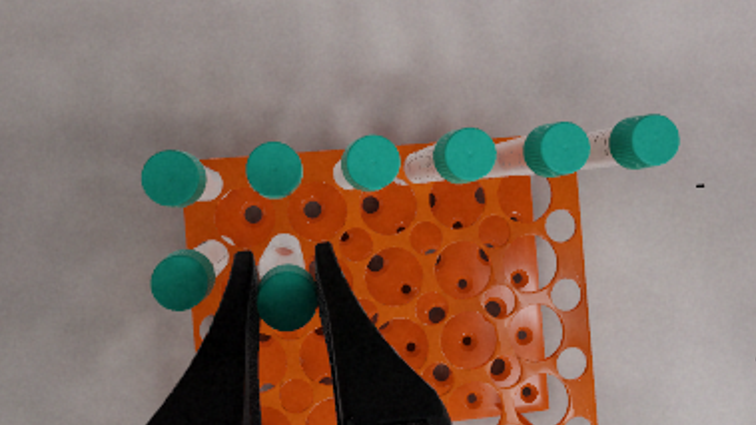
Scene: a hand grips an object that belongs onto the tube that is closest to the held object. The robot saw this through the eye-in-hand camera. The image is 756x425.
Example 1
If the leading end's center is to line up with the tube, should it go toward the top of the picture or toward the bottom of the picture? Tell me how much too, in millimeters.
Up, 9 mm

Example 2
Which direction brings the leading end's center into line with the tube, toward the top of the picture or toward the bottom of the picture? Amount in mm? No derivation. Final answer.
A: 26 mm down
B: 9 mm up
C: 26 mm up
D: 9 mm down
B

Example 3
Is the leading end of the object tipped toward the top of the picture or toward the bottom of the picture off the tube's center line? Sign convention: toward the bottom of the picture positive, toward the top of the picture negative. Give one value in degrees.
-1
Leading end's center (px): (287, 294)
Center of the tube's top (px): (281, 267)
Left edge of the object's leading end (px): (256, 294)
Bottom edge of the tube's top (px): (281, 290)
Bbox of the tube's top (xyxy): [258, 244, 304, 290]
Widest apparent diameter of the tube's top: 47 px
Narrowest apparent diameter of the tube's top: 46 px
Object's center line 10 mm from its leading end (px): (287, 301)
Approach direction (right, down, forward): [-0.07, 0.01, 1.00]

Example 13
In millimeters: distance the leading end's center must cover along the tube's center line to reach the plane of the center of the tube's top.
Hard to tell from nearly end-on: roughly 0 to 12 mm. A look from the side would settle it.
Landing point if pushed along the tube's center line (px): (287, 292)
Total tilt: 1°
